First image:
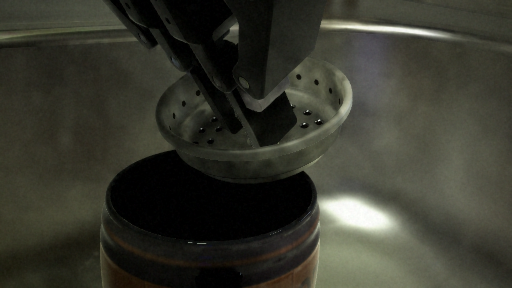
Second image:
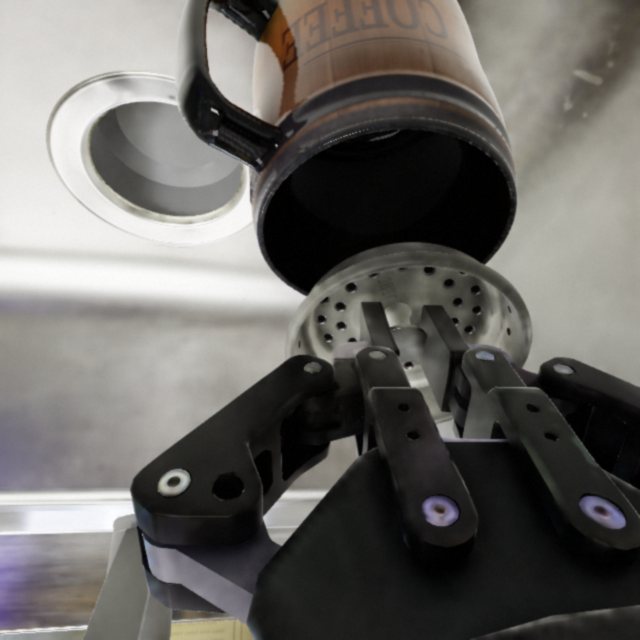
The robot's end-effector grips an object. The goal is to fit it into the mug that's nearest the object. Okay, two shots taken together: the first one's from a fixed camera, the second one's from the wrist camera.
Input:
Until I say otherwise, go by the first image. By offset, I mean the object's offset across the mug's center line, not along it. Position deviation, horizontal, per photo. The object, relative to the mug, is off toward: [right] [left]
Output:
Right

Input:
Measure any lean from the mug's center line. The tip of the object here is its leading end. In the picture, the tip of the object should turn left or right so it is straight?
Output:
left

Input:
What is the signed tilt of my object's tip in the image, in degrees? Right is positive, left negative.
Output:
9°

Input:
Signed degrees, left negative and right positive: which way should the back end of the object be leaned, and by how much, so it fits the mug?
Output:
+9°

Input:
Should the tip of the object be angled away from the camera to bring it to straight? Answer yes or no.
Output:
no

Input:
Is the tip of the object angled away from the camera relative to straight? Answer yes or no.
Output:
yes

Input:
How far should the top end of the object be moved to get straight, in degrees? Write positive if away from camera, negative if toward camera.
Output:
+13°

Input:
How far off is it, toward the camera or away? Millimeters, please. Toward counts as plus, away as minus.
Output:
-25.6 mm

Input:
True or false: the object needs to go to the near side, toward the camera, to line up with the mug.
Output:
True

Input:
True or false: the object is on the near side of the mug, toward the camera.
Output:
False
